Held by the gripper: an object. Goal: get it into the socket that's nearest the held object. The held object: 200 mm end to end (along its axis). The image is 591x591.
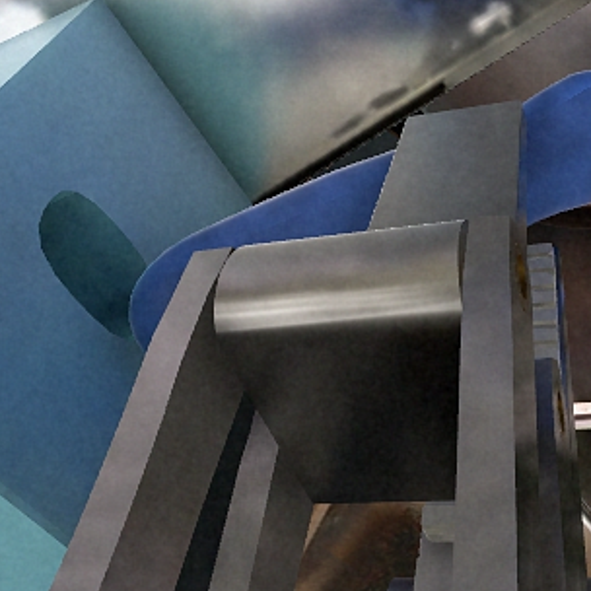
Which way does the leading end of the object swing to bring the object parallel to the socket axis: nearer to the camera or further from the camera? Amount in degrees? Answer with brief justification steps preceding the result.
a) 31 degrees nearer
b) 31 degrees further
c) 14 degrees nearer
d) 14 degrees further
If it were straight, the object would be seen about 56° from end-on
It's seen about 70° from end-on
Its tail end leans 70 - 56 = 14° further from the camera, so its leading end points nearer to the camera
=> d
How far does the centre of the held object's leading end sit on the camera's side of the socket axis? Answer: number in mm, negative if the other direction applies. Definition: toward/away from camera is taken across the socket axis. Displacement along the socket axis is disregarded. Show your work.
Leading end at [143, 338], socket at [103, 265]
Gap along the axis ≈ 4.2 mm
Pushed straight in, it lands at [124, 346]
Its miss has a component of 4.0 px nearer to the camera
Scale that way ≈ 3.51 px/mm
Offset = 4.0 / 3.51 = 1.1 mm
=> 1.1
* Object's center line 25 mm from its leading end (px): [268, 281]
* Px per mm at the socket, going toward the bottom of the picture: 5.1
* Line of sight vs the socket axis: 55 degrees
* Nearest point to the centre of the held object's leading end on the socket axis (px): [121, 256]
